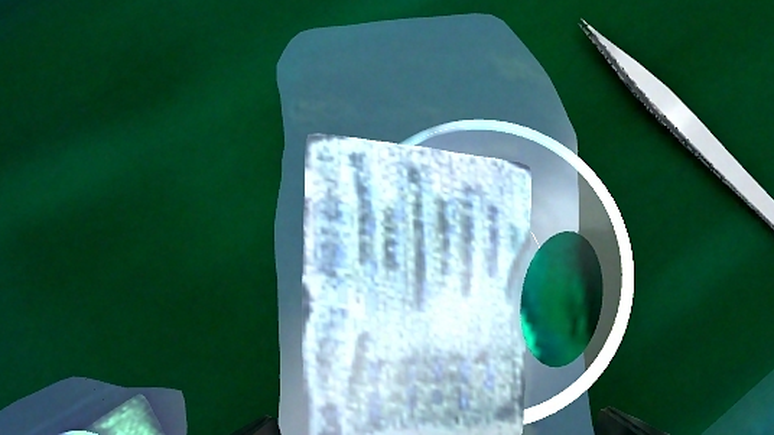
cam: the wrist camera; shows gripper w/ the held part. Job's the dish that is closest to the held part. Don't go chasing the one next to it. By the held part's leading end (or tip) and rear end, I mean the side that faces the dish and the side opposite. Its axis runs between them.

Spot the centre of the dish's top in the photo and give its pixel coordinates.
[482, 260]
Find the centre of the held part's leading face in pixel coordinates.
[434, 240]
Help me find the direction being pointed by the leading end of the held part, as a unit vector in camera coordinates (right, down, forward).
[-0.02, 0.23, 0.97]
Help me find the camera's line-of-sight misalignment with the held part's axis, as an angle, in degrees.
5°
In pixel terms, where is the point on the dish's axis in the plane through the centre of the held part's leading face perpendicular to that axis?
[483, 260]
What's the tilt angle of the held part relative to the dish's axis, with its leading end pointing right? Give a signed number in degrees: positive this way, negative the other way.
-1
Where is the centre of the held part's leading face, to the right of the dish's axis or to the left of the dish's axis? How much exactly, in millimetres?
Left, 11.6 mm
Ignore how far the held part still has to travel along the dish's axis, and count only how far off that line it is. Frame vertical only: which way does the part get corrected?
Toward the bottom
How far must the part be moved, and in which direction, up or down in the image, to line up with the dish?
4.7 mm down
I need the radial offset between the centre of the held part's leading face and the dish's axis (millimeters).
12.5 mm
